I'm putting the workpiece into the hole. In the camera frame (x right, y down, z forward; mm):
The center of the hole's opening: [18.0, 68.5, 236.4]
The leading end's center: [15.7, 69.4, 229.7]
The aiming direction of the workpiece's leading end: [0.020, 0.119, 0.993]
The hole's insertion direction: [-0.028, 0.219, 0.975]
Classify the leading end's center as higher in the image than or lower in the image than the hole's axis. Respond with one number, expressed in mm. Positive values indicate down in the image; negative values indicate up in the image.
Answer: 2.4
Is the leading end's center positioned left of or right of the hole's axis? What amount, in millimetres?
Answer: left, 2.5 mm
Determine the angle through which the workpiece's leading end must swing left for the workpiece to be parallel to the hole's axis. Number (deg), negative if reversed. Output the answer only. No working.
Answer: 3
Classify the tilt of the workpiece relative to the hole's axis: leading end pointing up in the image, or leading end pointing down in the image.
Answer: up
